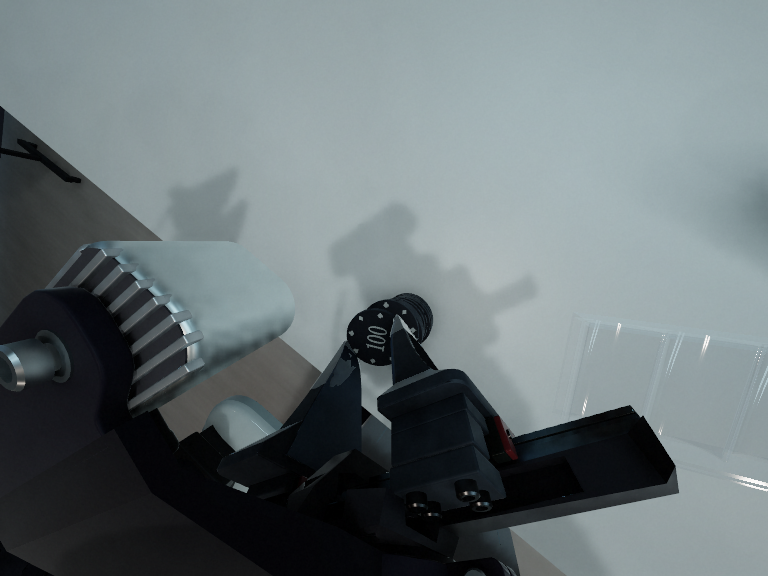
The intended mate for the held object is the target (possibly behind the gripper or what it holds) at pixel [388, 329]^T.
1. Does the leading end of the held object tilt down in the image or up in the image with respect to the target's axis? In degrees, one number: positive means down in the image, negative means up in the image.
-9.8
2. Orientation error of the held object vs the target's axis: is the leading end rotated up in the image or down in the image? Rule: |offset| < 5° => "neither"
Up
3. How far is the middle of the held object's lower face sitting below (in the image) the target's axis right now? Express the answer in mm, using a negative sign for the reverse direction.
3
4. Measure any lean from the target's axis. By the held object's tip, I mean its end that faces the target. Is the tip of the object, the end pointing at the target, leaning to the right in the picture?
No
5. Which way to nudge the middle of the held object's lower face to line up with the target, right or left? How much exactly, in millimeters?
5 mm right
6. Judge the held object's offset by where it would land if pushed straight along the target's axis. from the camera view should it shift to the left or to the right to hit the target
to the right
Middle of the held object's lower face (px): (377,336)
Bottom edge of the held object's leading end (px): (378,363)
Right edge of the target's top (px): (418,332)
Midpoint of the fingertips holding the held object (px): (376,334)
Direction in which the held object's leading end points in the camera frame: [0.19, -0.31, 0.93]
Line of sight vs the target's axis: 24.4°
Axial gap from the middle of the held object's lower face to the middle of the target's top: 5 mm
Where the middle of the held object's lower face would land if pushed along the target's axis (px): (380,334)
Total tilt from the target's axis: 12.2°
